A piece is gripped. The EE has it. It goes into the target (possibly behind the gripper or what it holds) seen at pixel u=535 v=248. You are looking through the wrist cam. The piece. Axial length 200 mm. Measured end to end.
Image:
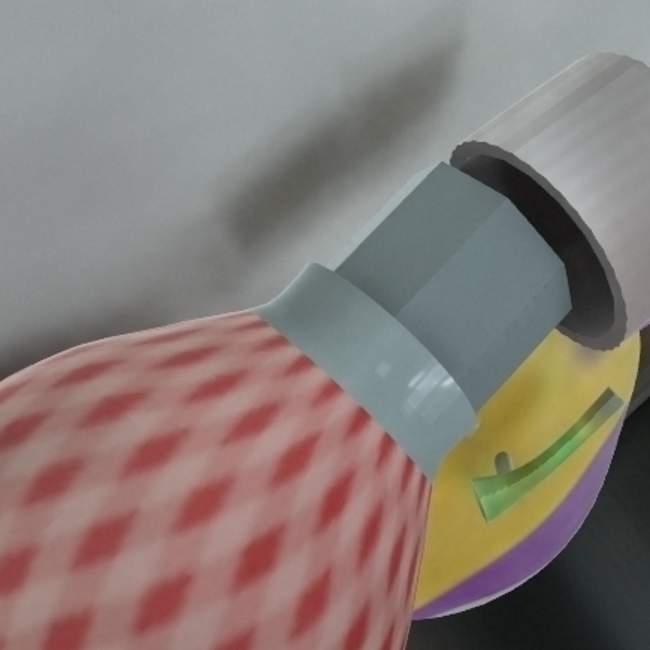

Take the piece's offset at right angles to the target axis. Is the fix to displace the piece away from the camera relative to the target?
No
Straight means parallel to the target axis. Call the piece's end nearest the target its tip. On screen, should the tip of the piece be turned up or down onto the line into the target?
down
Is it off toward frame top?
Yes
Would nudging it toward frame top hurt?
Yes
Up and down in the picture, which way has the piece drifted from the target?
Up
